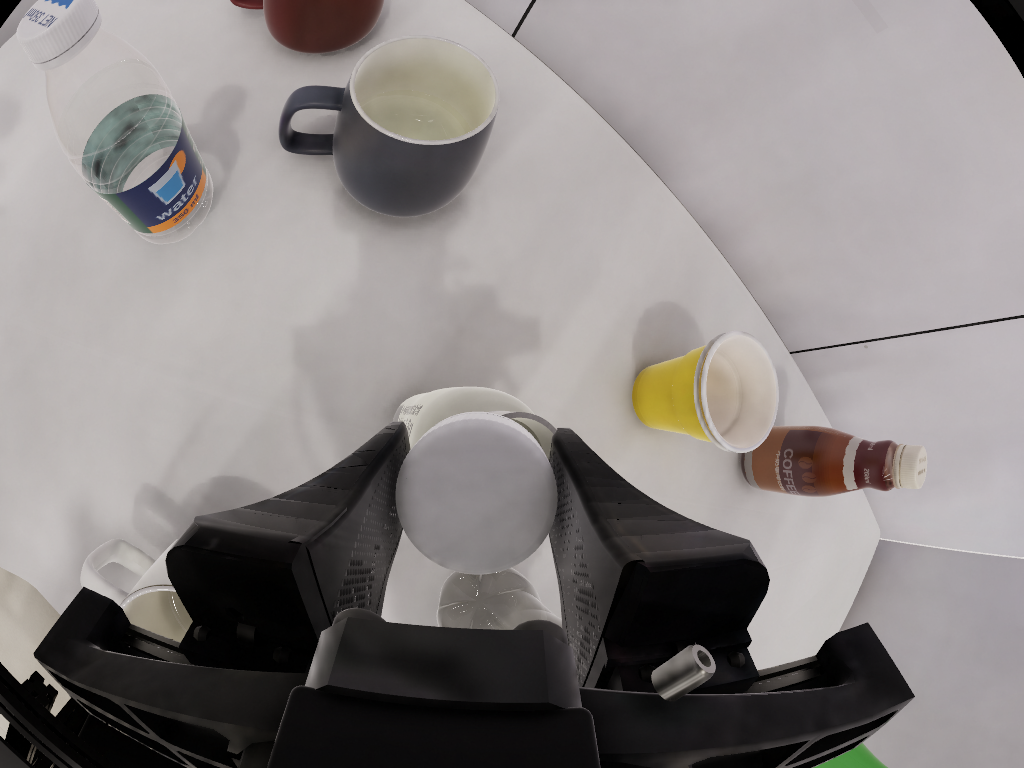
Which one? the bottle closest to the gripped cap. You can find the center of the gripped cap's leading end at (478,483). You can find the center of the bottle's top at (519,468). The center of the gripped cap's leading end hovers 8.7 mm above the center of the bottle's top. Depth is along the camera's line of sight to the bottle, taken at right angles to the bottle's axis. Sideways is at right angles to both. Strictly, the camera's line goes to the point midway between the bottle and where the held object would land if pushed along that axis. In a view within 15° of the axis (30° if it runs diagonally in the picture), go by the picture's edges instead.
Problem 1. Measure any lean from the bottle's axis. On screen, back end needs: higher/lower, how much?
Higher, 11°
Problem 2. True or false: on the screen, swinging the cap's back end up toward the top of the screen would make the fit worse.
False
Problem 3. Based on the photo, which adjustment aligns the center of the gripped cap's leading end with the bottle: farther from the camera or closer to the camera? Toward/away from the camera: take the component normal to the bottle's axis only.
Farther
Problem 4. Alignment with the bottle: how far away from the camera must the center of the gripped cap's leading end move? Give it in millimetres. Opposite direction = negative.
12.9
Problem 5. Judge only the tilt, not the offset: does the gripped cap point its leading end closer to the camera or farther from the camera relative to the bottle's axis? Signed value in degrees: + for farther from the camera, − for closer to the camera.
15
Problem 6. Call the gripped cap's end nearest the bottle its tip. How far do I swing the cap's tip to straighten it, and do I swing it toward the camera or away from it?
15°, toward the camera
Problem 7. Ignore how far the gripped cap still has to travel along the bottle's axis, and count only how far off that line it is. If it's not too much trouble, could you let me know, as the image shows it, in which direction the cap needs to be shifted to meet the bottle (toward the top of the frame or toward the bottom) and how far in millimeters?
Toward the top of the frame, 8.5 mm
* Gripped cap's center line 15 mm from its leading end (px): (476,498)
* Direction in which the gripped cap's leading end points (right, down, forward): [-0.05, -0.01, 1.00]
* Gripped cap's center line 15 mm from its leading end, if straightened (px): (496,493)
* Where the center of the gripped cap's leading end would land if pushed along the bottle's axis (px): (469,479)
